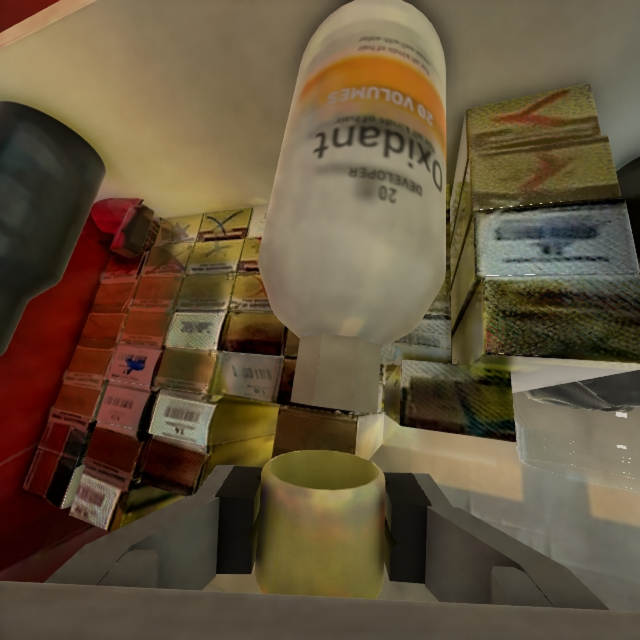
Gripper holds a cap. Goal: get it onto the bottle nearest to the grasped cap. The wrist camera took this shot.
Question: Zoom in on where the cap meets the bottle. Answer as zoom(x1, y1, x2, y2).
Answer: zoom(190, 320, 490, 620)
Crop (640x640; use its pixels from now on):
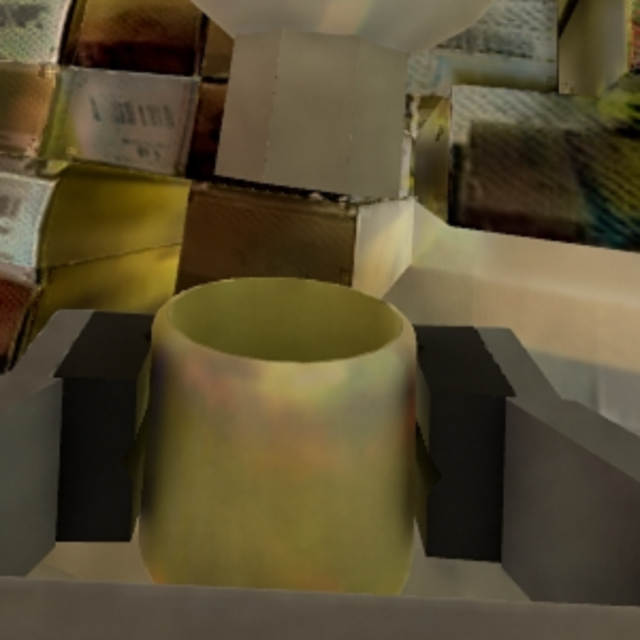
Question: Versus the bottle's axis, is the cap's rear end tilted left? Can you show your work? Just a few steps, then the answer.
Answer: Leading end at (284, 311)
20 mm back along its center line: (277, 484)
If it were straight, that would be at (263, 492)
The difference has a component of 13.0 px right
At about 8.13 px/mm, that's 13.0 / 8.13 = 1.6 mm
Its rear end leans asin(1.6 / 20) = 5° that way, so its leading end points left
Answer: no
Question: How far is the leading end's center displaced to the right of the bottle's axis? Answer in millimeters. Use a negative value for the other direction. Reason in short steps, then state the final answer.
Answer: Leading end at (284, 311), bottle at (306, 186)
Gap along the axis ≈ 15.8 mm
Pushed straight on, it lands at (298, 186)
Its miss has a component of 7.9 px left
Scale that way ≈ 6.92 px/mm
Offset = 7.9 / 6.92 = 1.1 mm
Answer: -1.1
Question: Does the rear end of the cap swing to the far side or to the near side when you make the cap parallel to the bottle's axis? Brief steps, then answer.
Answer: Leading end at (284, 311)
20 mm back along its center line: (277, 484)
If it were straight, that would be at (263, 492)
The difference has a component of 8.9 px to the far side
At about 4.32 px/mm, that's 8.9 / 4.32 = 2.1 mm
Its rear end leans asin(2.1 / 20) = 6° that way, so its leading end points to the near side
Answer: near side
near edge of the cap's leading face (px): (277, 369)
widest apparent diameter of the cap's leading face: 263 px
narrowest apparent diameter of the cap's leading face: 95 px
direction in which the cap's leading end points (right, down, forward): [0.04, -0.98, 0.18]
